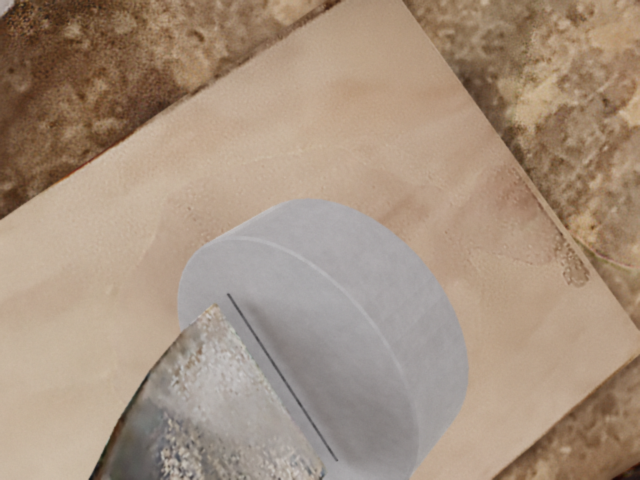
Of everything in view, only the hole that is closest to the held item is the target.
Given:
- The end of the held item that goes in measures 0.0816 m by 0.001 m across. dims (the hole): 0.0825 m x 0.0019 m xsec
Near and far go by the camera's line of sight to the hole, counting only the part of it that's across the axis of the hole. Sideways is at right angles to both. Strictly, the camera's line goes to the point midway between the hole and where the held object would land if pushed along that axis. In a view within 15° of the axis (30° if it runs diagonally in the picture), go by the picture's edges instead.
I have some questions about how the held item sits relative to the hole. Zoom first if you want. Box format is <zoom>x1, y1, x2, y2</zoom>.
<zoom>110, 170, 420, 480</zoom>
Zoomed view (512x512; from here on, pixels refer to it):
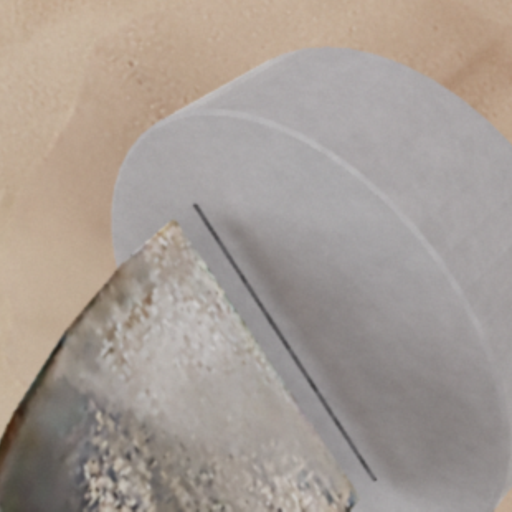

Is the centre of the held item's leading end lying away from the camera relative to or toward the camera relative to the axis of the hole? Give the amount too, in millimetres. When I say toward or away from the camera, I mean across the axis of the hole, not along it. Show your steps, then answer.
Leading end at [267, 359], hole at [284, 342]
Gap along the axis ≈ 8.6 mm
Pushed straight in, it lands at [290, 339]
Its miss has a component of 5.8 px toward the camera
Scale that way ≈ 2.28 px/mm
Offset = 5.8 / 2.28 = 2.5 mm
=> 2.5 mm toward

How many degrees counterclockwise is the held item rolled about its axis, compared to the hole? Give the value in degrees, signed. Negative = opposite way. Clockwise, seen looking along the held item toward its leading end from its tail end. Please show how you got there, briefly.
Across its leading end, its midline runs from [173, 218] to [360, 498]
Matched to the hole, that would run from [173, 219] to [360, 498]
So it's rolled about 0°
=> 0

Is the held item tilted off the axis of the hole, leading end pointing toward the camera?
no
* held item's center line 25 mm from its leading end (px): [212, 416]
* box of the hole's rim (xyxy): [193, 204, 375, 480]
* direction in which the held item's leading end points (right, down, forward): [0.42, -0.30, 0.85]
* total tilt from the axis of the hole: 15°
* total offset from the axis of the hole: 2.5 mm
